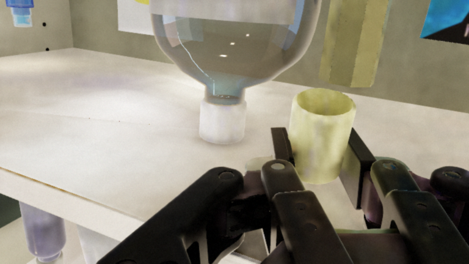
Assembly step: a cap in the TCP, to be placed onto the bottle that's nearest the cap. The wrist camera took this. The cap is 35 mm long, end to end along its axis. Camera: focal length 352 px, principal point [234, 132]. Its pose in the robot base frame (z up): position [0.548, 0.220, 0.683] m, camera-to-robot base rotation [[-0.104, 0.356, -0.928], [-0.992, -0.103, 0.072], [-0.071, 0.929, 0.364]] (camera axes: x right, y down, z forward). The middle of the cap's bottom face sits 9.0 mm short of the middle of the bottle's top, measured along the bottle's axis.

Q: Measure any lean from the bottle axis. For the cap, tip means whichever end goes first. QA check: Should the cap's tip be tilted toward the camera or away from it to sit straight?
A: The tip should be tilted 14° away from the camera.

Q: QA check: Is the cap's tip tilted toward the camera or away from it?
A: The tip is tilted 14° toward the camera.

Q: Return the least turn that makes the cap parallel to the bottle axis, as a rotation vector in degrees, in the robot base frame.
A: [-3, 13, 0]

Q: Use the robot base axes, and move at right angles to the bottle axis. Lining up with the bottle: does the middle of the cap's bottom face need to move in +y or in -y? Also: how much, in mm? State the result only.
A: 6.6 mm -y

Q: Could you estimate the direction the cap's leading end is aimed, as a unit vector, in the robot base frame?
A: [0.23, 0.05, -0.97]

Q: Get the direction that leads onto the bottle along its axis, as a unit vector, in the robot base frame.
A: [0.00, 0.00, -1.00]
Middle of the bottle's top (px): [345, 80]
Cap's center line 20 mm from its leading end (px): [318, 141]
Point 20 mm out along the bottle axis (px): [336, 129]
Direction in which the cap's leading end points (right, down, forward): [-0.01, -0.82, -0.57]
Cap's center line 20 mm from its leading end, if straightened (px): [316, 147]
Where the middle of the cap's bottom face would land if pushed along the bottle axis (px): [328, 78]
